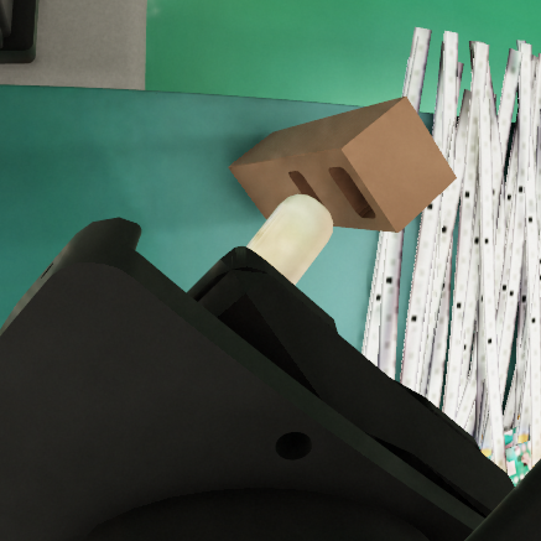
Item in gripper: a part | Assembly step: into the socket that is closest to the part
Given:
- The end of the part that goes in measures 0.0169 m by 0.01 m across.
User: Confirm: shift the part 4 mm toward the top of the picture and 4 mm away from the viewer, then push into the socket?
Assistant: No. That move goes the wrong way. Swing the part's back end 11 deg toward the top of the picture and 3 deg toward the viewer, pivoting on its leading end. Twist it 13 deg clockwise, as seen from its back end. Shift the part 4 mm toward the bottom of the picture and 4 mm away from the viewer. Then push it straight in.
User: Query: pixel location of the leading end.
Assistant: (318, 204)
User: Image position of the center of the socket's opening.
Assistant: (351, 193)
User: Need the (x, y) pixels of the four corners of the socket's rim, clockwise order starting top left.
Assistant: (325, 167), (343, 166), (379, 219), (359, 217)
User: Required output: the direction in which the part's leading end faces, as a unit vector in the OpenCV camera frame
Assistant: [0.60, -0.76, 0.24]
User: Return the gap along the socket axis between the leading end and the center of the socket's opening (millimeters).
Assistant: 11 mm
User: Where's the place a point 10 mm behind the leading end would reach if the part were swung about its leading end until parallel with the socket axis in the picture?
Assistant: (292, 226)
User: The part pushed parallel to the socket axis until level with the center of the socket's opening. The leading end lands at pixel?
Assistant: (346, 180)
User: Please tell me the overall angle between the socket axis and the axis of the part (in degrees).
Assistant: 12 deg
